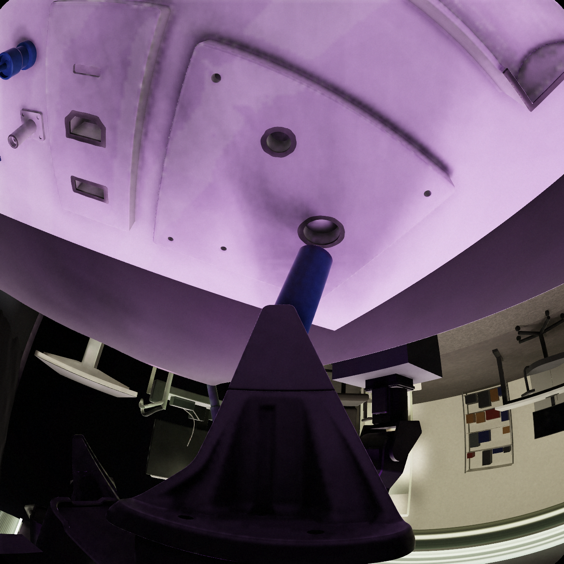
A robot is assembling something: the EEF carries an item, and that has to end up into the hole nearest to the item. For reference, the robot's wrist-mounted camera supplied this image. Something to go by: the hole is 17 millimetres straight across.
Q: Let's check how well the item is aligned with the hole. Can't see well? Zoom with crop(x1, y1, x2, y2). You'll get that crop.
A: crop(260, 190, 410, 340)
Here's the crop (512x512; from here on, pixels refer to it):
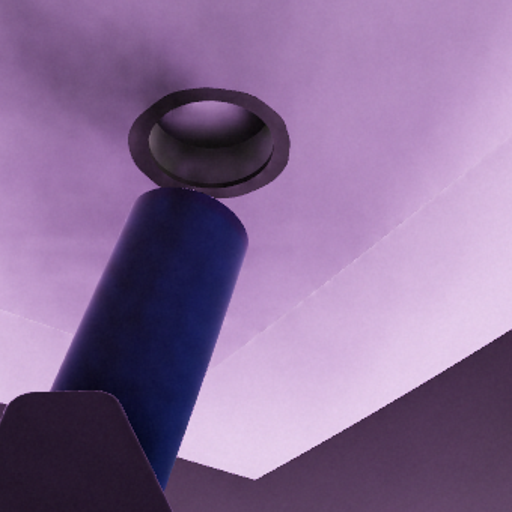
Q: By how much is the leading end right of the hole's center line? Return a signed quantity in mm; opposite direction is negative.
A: -2.7
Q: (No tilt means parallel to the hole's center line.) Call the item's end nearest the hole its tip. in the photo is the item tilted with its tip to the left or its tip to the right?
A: right
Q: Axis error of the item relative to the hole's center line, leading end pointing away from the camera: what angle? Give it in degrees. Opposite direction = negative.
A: 1.7
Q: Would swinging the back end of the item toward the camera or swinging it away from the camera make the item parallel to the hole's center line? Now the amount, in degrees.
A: away, 1.7°
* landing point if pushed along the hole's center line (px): [191, 159]
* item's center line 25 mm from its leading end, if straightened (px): [182, 397]
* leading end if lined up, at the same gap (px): [210, 216]
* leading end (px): [189, 228]
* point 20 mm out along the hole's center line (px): [209, 263]
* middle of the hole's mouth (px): [211, 146]
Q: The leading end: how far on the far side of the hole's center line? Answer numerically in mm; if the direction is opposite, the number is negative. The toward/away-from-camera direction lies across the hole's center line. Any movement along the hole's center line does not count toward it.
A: 2.5
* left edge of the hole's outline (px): [148, 145]
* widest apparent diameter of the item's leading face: 123 px
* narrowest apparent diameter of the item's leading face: 77 px
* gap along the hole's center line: 12.4 mm
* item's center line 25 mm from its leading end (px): [127, 386]
